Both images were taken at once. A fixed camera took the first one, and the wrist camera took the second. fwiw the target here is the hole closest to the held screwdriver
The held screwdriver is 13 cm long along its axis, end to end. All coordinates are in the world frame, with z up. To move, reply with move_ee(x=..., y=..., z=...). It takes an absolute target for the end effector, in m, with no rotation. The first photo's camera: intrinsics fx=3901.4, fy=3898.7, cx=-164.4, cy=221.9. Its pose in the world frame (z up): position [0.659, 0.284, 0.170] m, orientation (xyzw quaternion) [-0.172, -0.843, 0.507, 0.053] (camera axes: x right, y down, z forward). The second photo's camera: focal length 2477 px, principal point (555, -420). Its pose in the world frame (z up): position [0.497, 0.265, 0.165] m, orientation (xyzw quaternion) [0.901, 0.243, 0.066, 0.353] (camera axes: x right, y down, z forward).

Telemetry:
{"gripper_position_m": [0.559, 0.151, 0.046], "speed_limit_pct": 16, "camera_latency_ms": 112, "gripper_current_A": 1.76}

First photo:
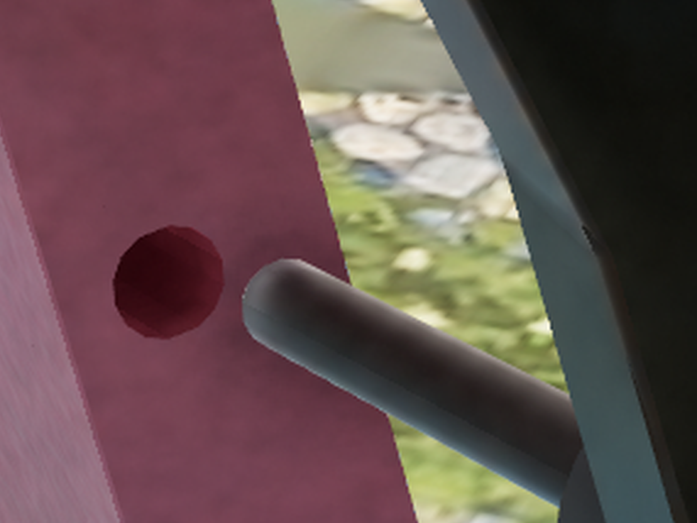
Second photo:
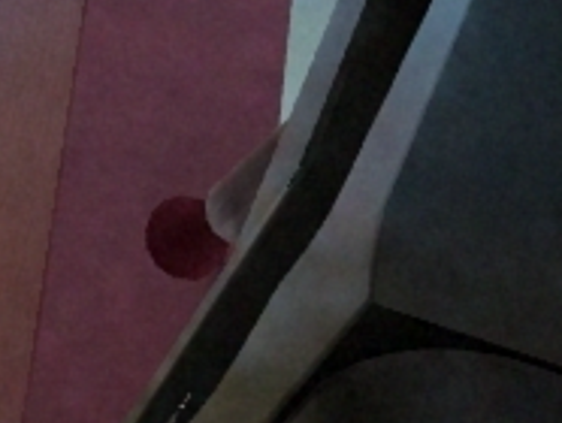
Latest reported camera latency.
112 ms

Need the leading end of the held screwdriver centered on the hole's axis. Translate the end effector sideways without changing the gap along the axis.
move_ee(x=0.560, y=0.152, z=0.043)

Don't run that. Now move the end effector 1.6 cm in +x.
move_ee(x=0.575, y=0.151, z=0.046)
